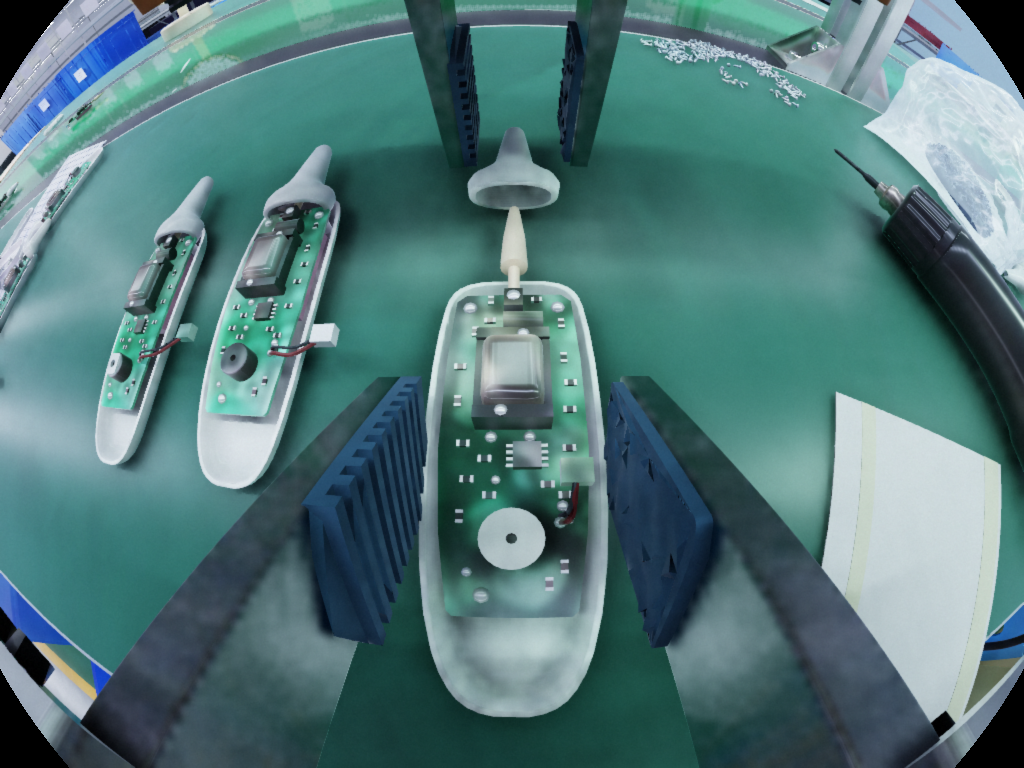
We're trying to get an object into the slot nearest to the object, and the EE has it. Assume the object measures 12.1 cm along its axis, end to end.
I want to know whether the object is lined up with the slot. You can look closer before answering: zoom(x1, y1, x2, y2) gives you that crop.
zoom(440, 150, 580, 290)
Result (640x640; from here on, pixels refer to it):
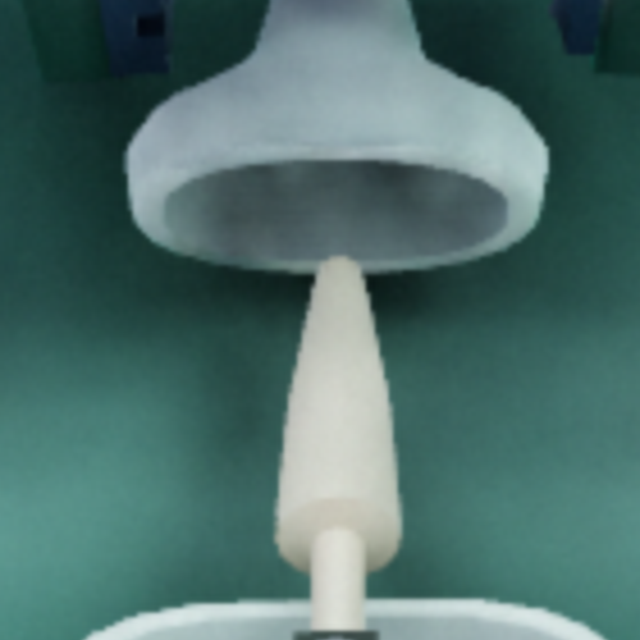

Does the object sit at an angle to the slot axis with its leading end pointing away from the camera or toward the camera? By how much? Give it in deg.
8.5° away

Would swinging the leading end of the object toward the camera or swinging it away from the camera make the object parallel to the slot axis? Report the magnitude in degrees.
8.5° toward

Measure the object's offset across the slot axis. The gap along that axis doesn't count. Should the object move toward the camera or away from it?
toward

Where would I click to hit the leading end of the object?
(339,273)

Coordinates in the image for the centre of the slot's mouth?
(335,210)

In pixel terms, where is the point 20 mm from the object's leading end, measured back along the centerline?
(338,483)

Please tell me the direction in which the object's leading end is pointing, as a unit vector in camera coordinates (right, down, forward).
[0.01, -0.88, 0.48]

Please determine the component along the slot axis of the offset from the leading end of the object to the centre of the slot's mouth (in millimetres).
3.5

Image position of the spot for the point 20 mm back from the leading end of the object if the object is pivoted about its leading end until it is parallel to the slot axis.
(335,517)

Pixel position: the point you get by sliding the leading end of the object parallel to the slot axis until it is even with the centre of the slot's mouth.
(340,236)

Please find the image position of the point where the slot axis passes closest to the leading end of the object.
(334,247)
